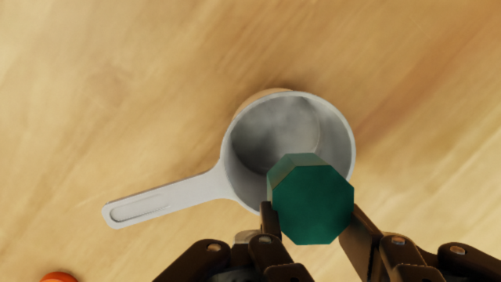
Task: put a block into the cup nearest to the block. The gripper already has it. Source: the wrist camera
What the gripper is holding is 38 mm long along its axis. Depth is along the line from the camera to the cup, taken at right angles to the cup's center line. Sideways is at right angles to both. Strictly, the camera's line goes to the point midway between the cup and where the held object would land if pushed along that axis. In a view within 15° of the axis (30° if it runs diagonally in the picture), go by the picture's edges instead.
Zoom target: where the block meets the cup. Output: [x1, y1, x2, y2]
[180, 40, 420, 280]
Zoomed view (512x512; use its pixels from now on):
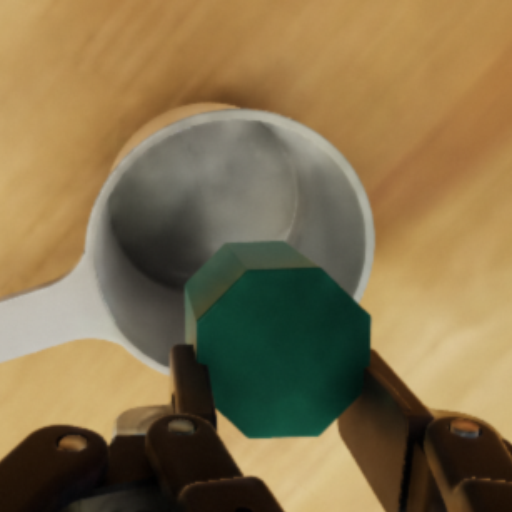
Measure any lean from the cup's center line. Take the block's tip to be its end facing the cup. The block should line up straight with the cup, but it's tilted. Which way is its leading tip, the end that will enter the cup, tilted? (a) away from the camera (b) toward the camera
a
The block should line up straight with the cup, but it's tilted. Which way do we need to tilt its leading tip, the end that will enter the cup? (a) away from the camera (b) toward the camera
b
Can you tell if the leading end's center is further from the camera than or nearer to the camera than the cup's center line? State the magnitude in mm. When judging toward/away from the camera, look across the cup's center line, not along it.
7.9 mm further
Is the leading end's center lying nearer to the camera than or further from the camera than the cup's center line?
Further
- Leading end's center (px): x=254, y=310
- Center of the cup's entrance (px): x=231, y=256
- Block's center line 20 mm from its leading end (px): x=268, y=331
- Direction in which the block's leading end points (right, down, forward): [-0.02, -0.11, 0.99]
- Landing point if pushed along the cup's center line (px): x=239, y=279
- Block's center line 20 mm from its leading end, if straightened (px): x=271, y=344
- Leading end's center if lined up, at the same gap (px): x=245, y=284
